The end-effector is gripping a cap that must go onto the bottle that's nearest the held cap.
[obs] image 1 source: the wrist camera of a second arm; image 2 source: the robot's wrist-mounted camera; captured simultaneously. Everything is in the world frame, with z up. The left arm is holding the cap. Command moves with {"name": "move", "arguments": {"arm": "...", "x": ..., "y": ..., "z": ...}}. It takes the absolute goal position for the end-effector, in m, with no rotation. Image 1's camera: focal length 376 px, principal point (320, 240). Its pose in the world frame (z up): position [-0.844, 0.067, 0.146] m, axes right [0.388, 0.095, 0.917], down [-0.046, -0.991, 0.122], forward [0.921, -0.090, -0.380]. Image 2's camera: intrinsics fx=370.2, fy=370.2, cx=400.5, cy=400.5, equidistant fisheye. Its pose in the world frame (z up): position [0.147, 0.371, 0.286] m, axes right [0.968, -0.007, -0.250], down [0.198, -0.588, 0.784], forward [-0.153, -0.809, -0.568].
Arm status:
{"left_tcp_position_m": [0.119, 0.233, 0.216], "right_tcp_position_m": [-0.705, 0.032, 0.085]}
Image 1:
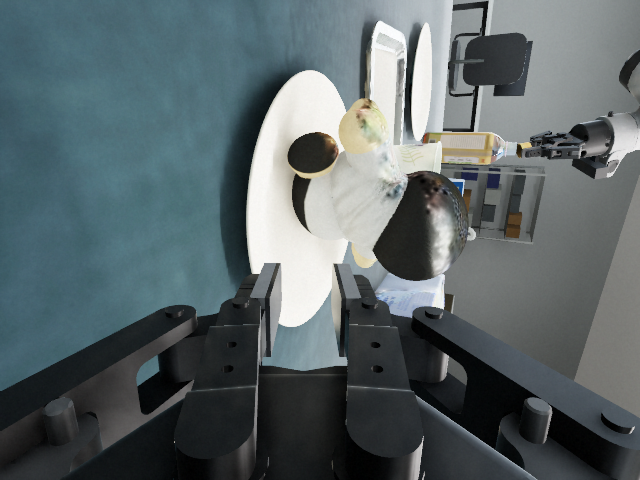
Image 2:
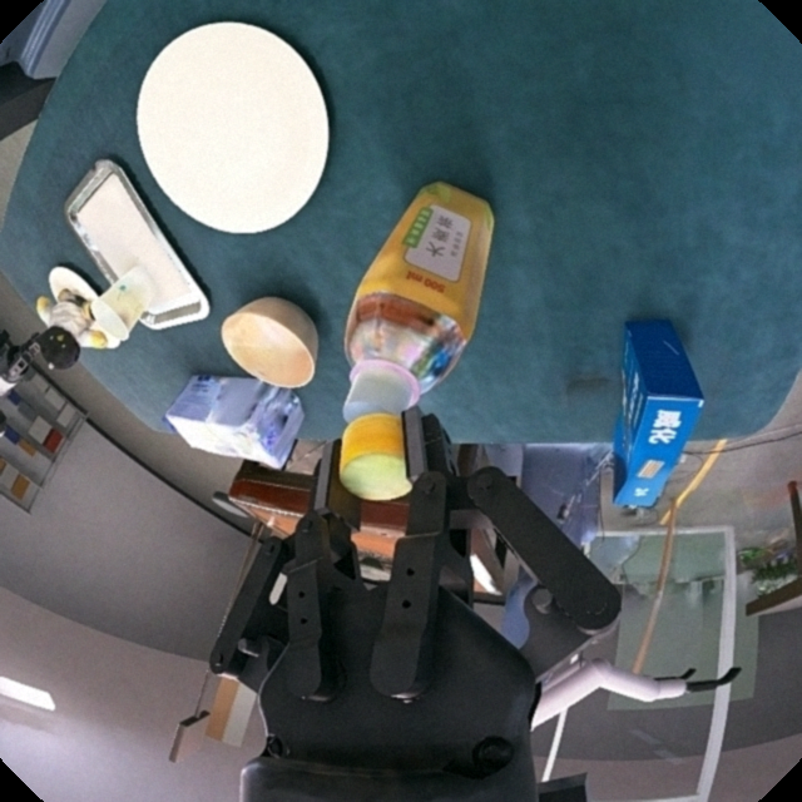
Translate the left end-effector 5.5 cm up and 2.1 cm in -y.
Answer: {"name": "move", "arguments": {"arm": "left", "x": 0.119, "y": 0.212, "z": 0.271}}
